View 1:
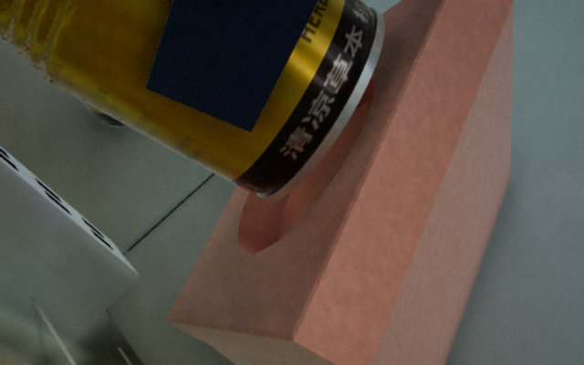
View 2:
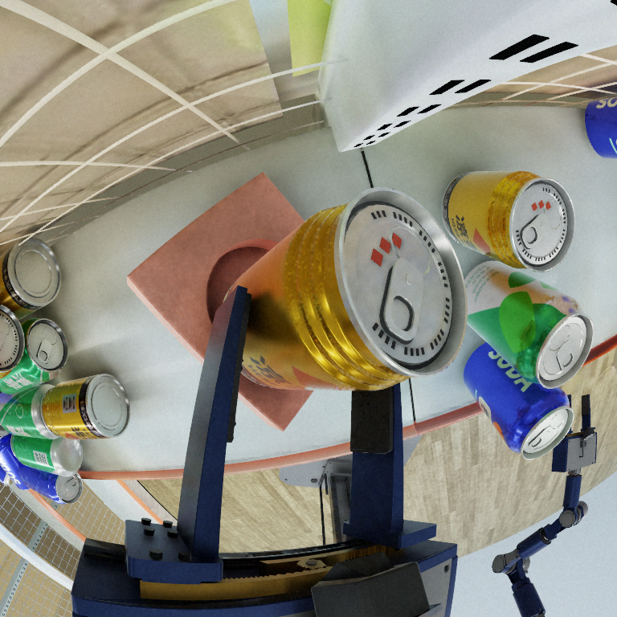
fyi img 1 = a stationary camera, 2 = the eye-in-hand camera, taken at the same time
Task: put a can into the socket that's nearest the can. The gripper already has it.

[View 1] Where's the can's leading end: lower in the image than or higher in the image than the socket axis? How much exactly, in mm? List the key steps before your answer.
Leading end at (318, 106), socket at (301, 156)
Gap along the axis ≈ 5.0 mm
Pushed straight in, it lands at (331, 115)
Its miss has a component of 50.2 px toward the top of the picture
Scale that way ≈ 3.26 px/mm
Offset = 50.2 / 3.26 = 15.4 mm
So: Higher, 15.4 mm

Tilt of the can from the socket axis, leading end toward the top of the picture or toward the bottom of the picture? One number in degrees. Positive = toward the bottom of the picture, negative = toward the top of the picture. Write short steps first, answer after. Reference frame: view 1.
Leading end at (318, 106)
50 mm back along its center line: (171, 17)
If it were straight, that would be at (178, 5)
The difference has a component of 12.9 px toward the bottom of the picture
At about 3.59 px/mm, that's 12.9 / 3.59 = 3.6 mm
Its tail end leans asin(3.6 / 50) = 4° that way, so its leading end points toward the top of the picture
So: -4

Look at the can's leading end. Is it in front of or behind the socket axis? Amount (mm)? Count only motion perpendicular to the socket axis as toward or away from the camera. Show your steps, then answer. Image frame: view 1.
View 1: leading end at (318, 106), socket at (301, 156)
View 2: leading end at (278, 326), socket at (267, 299)
Let g be the gap along the axis, d the offset away from view 1's camera, and s the offset downward in view 1
s ≈ -15.4 mm
In view 1 it looks 4.2 mm out along the axis: 0.95 g + 0.3 d + 0.01 s = 4.2
In view 2 it looks 0.3 mm out along the axis: 0.45 g + 0.89 d + 0.06 s = 0.3
Solving: g = 4.9 mm, d = -1.1 mm
So: In front, 1.1 mm

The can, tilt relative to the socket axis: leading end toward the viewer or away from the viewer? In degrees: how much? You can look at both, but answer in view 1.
Toward, 1°
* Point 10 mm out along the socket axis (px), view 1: (275, 138)
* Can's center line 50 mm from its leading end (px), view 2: (336, 305)
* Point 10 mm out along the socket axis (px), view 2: (276, 295)
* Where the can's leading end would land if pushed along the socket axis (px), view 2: (274, 326)
